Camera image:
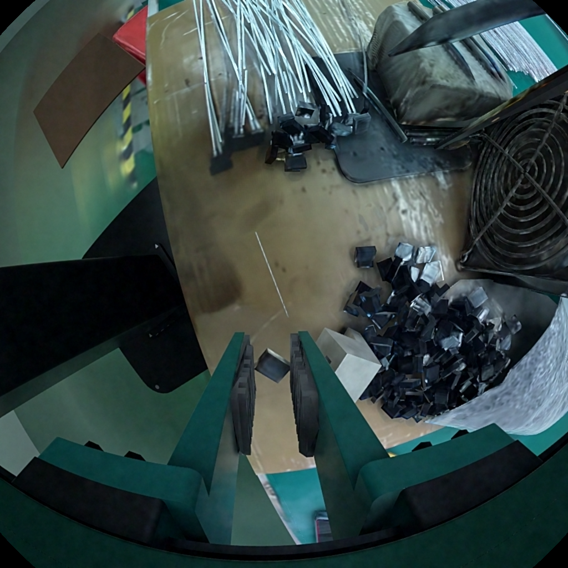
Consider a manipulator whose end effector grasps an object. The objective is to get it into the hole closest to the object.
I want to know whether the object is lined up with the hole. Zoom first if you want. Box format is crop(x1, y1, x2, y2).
crop(250, 310, 360, 420)
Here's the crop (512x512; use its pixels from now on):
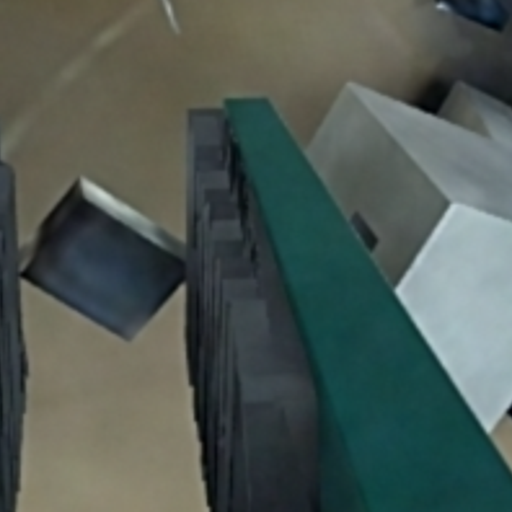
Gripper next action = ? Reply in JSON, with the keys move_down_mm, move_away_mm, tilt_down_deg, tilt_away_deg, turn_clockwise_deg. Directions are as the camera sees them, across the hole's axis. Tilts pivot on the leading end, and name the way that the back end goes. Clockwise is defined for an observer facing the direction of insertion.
{"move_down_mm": -7.6, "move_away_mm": -0.4, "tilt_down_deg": 13, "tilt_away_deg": -3, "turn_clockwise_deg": 1}
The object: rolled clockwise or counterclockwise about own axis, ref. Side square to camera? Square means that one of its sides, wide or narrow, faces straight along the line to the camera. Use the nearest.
clockwise
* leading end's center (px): x=159, y=294
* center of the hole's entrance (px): x=339, y=269
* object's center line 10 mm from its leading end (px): x=75, y=242
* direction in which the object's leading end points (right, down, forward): [0.78, 0.59, 0.22]
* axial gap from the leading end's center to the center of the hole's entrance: 19 mm
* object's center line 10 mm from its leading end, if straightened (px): x=66, y=265
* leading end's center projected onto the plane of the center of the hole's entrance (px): x=315, y=338
